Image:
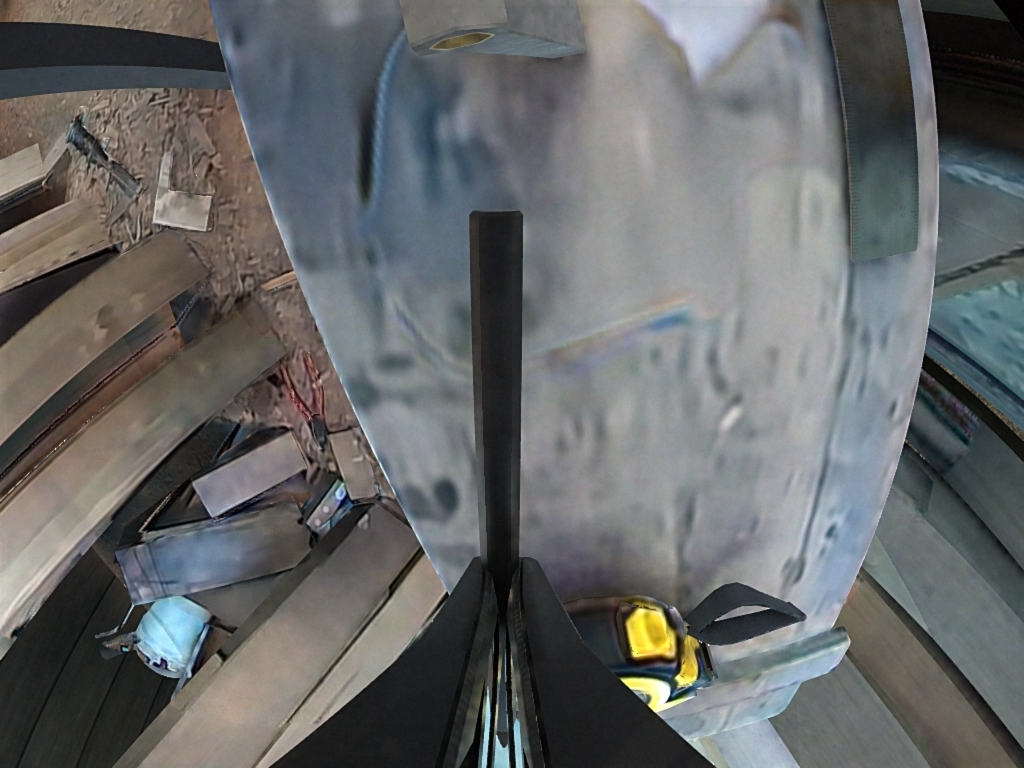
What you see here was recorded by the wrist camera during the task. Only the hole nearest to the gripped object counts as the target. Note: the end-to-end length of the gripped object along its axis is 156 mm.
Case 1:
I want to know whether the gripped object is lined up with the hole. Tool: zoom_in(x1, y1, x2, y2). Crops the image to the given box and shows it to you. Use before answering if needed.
zoom_in(260, 0, 800, 540)
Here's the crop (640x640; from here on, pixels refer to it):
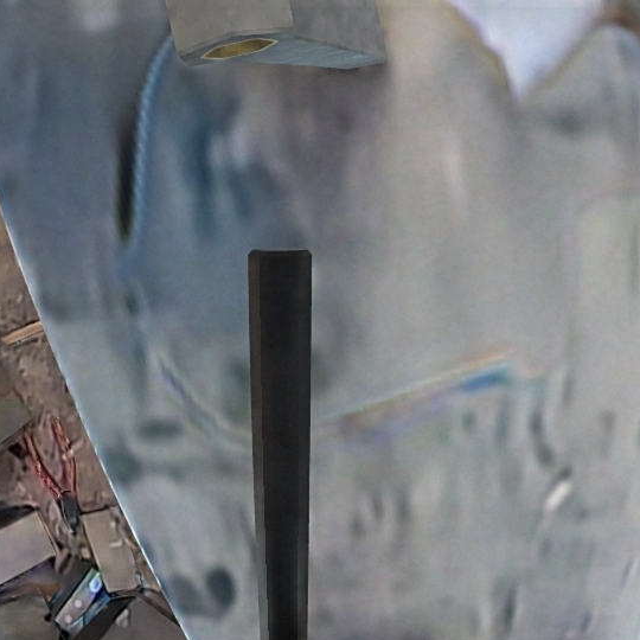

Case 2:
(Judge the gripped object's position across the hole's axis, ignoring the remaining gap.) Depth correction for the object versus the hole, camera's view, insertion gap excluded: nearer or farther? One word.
farther

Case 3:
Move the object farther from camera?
Yes

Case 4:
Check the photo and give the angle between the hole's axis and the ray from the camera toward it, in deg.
78

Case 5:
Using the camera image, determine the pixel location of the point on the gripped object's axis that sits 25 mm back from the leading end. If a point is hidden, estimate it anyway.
[281, 448]

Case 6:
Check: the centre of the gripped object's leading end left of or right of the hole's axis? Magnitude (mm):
0.2 mm left

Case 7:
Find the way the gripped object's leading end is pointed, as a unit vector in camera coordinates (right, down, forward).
[0.00, -0.91, -0.41]

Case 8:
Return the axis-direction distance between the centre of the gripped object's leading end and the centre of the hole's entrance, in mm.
25.1

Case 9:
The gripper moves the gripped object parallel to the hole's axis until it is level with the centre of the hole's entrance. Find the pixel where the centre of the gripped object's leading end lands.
[235, 41]

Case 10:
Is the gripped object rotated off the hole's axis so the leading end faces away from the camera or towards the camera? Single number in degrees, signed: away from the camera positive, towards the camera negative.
+5

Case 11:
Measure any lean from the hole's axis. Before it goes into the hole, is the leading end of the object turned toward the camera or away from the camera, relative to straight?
away

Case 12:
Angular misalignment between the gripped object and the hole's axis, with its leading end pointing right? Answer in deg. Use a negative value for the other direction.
+11

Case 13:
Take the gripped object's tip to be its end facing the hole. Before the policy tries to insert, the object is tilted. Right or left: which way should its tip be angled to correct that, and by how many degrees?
Left, 11 degrees

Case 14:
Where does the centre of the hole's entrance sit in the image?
[239, 48]
